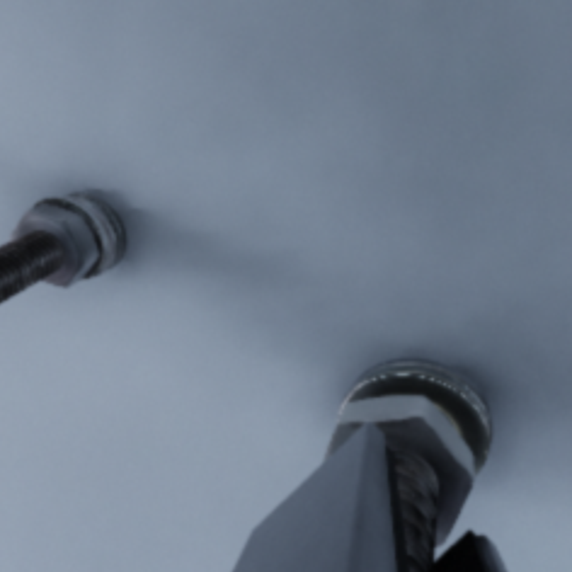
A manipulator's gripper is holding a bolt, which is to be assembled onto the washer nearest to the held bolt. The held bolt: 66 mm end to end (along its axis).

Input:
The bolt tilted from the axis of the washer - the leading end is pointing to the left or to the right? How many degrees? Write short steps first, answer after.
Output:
Leading end at (396, 457)
10 mm back along its center line: (391, 482)
If it were straight, that would be at (389, 489)
The difference has a component of 0.6 px to the right
At about 4.89 px/mm, that's 0.6 / 4.89 = 0.1 mm
Its tail end leans asin(0.1 / 10) = 1° that way, so its leading end points to the left
=> 1° left
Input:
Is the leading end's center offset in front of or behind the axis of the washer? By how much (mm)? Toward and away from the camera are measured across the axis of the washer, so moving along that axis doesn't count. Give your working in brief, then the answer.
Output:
Leading end at (396, 457), washer at (410, 438)
Gap along the axis ≈ 8.8 mm
Pushed straight on, it lands at (402, 433)
Its miss has a component of 3.0 px toward the viewer
Scale that way ≈ 3.42 px/mm
Offset = 3.0 / 3.42 = 0.9 mm
=> 0.9 mm in front
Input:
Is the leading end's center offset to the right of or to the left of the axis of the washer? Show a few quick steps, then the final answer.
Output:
Leading end at (396, 457), washer at (410, 438)
Gap along the axis ≈ 8.8 mm
Pushed straight on, it lands at (402, 433)
Its miss has a component of 9.6 px to the left
Scale that way ≈ 4.3 px/mm
Offset = 9.6 / 4.3 = 2.2 mm
=> Left
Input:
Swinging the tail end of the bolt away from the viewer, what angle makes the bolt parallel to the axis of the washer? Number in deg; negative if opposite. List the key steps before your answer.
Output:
If it were straight, the bolt would be seen about 40° from end-on
It's seen about 30° from end-on
Its tail end leans 40 - 30 = 10° toward the viewer, so its leading end points away from the viewer
=> +10
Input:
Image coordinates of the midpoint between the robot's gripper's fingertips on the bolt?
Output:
(374, 541)
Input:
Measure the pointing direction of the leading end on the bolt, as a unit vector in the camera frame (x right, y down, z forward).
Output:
[0.16, -0.24, 0.96]
